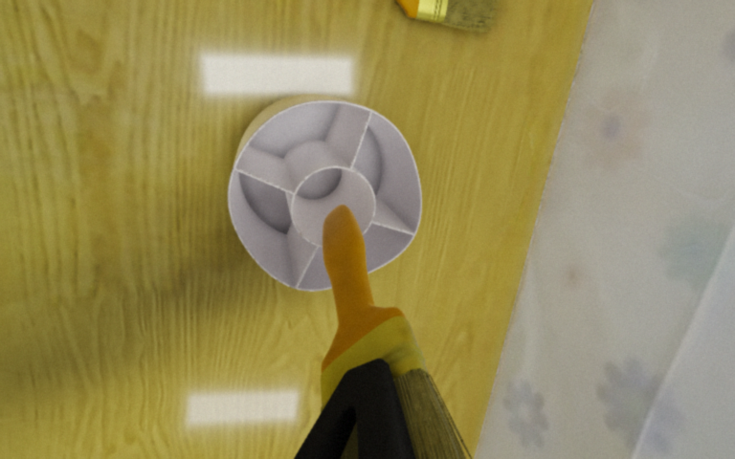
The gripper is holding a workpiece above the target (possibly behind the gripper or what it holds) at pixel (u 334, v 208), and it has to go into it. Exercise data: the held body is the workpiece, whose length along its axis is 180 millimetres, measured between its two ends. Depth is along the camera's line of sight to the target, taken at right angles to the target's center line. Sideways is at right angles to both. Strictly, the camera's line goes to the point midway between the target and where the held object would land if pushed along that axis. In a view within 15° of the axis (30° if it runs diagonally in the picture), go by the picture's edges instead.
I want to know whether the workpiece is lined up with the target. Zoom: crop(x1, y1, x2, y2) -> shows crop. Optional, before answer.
crop(260, 110, 430, 280)
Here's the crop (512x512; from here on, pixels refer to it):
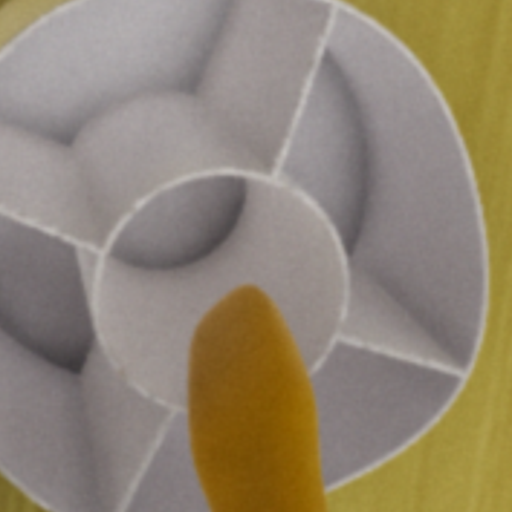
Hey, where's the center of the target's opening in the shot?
[223, 296]
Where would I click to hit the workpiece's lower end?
[228, 307]
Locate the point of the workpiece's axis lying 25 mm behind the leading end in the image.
[240, 364]
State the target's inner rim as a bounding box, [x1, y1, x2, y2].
[98, 175, 342, 410]
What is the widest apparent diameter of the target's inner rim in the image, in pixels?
247
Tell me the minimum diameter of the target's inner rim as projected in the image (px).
232
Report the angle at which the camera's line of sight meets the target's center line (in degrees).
19
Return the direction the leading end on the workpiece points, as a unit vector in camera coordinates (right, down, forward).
[-0.15, -0.44, 0.89]
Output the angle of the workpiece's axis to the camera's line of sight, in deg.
24
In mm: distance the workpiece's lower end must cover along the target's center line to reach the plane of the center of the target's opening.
7.7 mm
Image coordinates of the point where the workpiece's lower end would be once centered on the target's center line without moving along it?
[230, 308]
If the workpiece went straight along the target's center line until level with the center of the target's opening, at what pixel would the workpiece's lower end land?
[222, 295]
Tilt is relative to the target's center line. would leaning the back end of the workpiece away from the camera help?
no
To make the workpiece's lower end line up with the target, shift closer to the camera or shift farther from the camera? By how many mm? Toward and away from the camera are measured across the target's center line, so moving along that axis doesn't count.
0.3 mm farther
